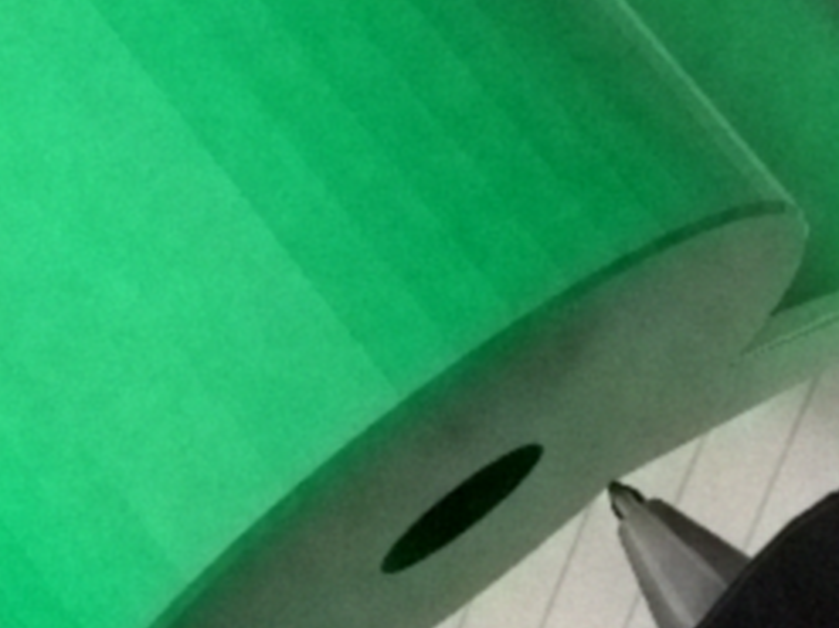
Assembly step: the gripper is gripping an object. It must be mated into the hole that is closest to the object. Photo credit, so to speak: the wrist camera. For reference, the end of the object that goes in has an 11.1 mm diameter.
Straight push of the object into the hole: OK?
No. Tilt the object's back end 15 degrees away from the camera, pivoting on its leading end. Shift the object 7.9 mm left. Then push it straight in.
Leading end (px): x=611, y=484
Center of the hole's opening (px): x=463, y=508
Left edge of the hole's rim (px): x=381, y=573
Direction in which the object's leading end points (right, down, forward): [-0.65, -0.62, 0.44]
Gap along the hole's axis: 4.7 mm
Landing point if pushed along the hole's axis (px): x=565, y=426
